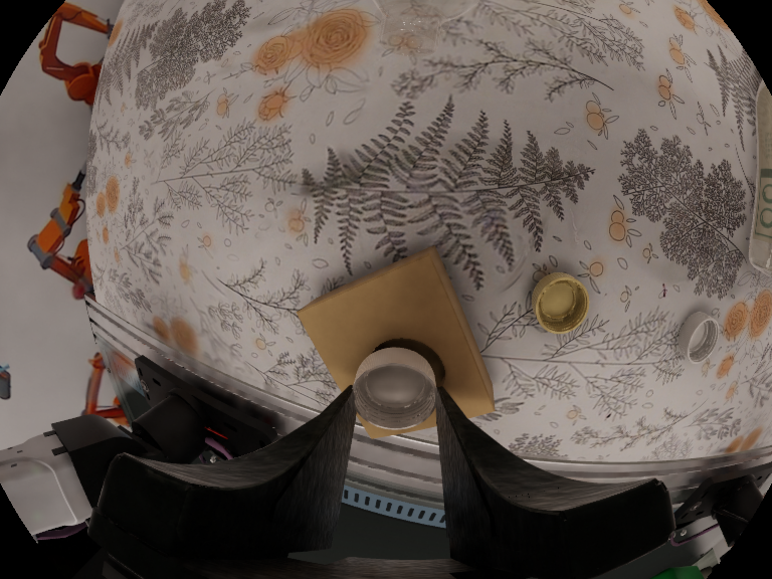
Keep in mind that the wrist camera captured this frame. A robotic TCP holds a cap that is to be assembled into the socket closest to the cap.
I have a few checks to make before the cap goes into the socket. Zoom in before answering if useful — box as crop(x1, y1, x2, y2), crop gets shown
crop(300, 280, 490, 470)
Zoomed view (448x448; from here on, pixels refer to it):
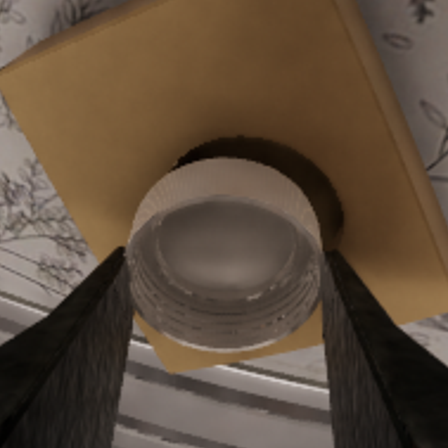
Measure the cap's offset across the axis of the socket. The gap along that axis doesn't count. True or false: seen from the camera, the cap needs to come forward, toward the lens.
True
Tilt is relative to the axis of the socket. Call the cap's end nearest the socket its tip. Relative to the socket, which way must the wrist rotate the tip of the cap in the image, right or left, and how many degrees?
Right, 10.7 degrees
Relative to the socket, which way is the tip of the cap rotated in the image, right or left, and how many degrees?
Left, 10.7 degrees
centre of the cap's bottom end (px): (226, 234)
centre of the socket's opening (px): (249, 219)
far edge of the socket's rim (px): (223, 285)
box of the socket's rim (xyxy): [159, 136, 342, 293]
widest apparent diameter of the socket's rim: 186 px
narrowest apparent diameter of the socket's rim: 153 px
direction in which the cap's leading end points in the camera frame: [0.06, -0.30, 0.95]
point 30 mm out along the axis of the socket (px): (217, 304)
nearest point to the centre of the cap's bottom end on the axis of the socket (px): (245, 230)
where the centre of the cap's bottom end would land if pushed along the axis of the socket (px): (230, 223)
